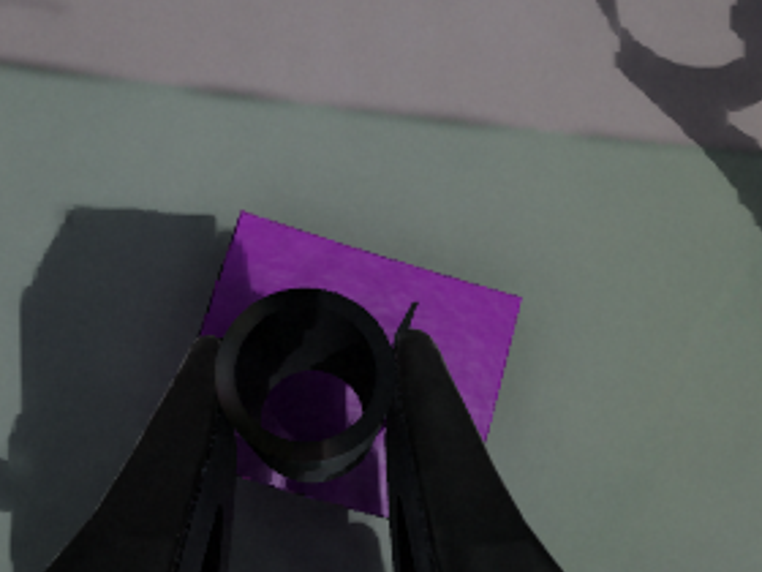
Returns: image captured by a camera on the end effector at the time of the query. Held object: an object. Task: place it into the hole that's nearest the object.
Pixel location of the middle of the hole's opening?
(334, 383)
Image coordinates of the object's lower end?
(312, 419)
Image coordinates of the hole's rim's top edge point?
(335, 315)
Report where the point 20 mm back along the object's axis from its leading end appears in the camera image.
(308, 397)
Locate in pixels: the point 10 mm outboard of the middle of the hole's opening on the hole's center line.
(342, 379)
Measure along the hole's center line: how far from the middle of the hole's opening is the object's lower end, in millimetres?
Can't tell exactly from nearly end-on: probably 15 to 30 mm. A look from the side would help.
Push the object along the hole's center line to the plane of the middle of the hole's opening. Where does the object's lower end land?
(302, 419)
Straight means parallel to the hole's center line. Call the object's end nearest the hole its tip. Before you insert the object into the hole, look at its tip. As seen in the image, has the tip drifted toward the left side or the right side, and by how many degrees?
The right side, 6 degrees
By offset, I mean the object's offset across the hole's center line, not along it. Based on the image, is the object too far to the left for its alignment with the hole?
Yes
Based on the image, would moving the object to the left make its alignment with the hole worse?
Yes
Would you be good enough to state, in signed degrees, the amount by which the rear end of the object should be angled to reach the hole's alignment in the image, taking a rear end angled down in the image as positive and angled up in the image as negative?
+7°
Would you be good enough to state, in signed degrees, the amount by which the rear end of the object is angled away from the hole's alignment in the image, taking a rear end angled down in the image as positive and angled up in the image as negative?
-7°
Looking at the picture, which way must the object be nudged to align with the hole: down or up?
Up
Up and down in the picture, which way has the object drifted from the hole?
Down
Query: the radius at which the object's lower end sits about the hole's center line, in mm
8
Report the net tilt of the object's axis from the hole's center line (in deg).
10
